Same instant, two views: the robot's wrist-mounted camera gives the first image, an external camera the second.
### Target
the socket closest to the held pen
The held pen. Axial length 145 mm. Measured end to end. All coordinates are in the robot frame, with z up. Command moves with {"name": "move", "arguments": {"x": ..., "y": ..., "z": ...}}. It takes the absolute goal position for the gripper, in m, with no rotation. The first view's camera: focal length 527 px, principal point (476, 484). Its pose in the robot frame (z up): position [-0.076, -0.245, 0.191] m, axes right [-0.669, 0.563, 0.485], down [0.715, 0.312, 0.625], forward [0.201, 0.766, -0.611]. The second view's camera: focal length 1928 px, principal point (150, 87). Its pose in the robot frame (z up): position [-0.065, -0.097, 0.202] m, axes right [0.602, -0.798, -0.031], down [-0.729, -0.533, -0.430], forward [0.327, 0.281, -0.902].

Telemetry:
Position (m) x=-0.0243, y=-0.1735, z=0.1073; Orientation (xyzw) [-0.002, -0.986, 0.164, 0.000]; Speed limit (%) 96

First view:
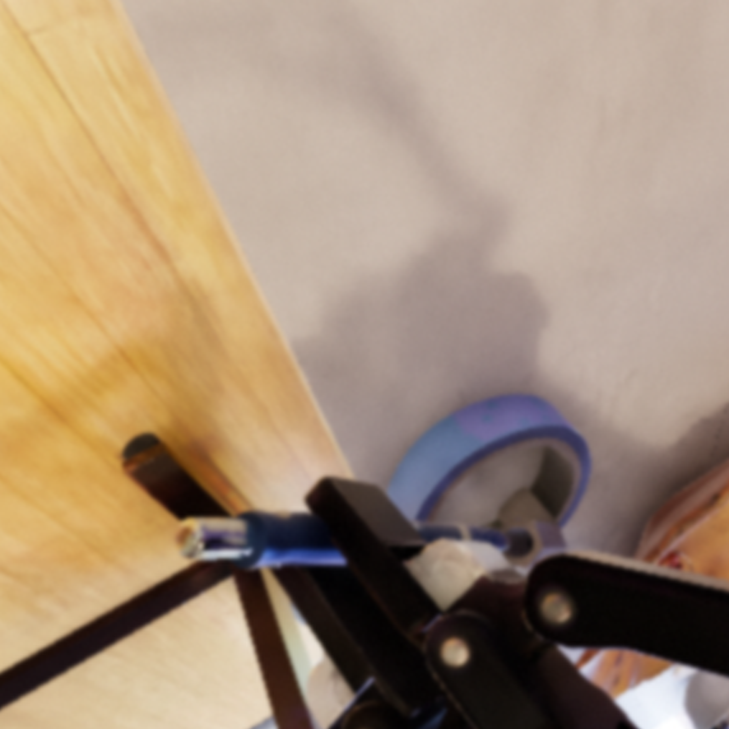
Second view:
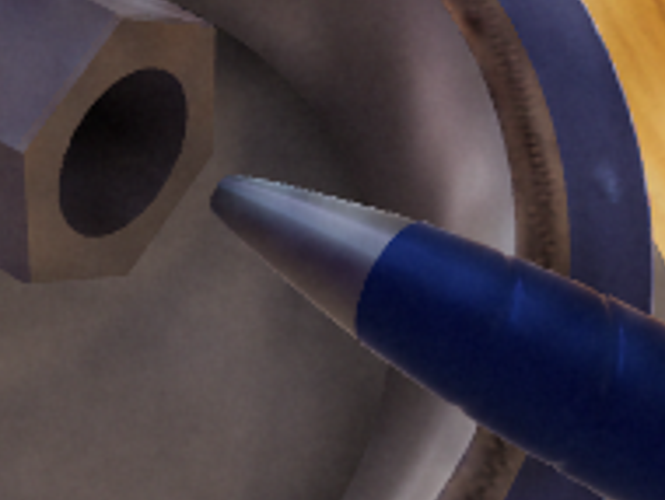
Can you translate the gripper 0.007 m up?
{"name": "move", "arguments": {"x": -0.0243, "y": -0.1735, "z": 0.1143}}
